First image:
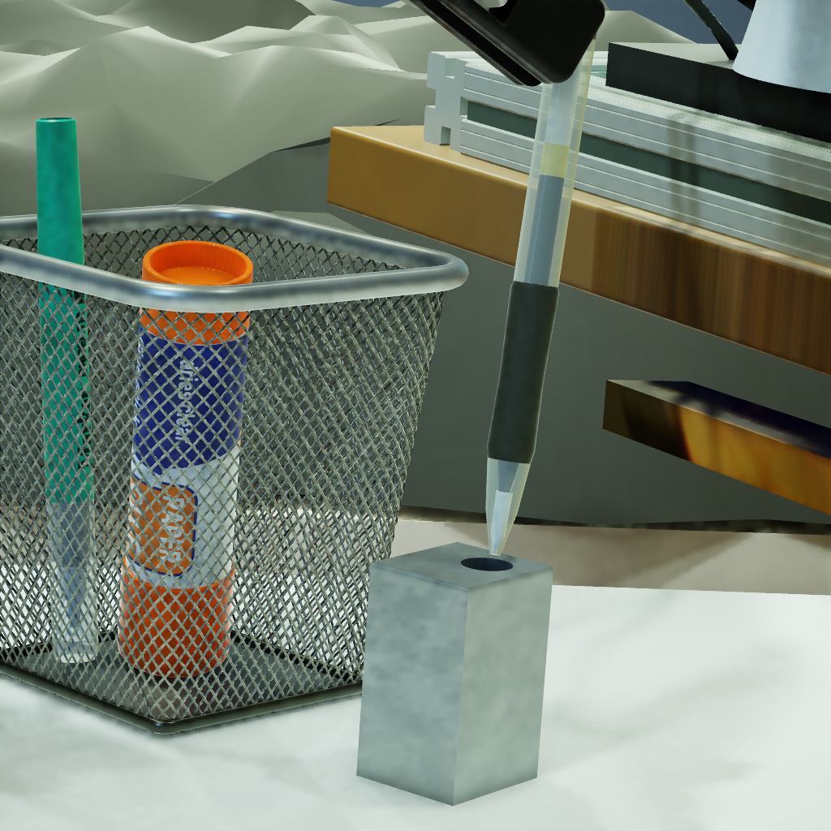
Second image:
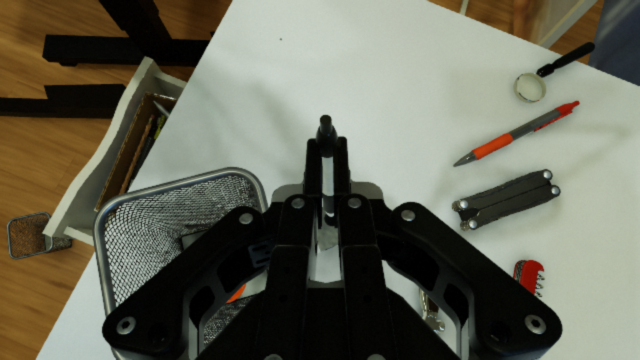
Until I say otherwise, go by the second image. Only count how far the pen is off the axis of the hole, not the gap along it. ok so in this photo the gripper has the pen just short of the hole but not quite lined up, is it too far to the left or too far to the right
too far to the left
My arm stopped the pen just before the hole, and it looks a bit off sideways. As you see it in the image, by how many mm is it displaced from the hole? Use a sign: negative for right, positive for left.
+1 mm
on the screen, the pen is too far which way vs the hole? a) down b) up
b
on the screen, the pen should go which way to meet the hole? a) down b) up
a
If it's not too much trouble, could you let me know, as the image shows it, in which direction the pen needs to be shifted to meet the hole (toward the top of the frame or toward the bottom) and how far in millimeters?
Toward the bottom of the frame, 2 mm
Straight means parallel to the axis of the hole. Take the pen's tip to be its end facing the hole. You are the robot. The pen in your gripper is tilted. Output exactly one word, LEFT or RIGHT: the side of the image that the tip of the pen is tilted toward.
RIGHT
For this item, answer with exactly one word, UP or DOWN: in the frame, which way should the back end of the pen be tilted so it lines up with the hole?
DOWN
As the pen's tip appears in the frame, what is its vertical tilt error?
Tip tilted down
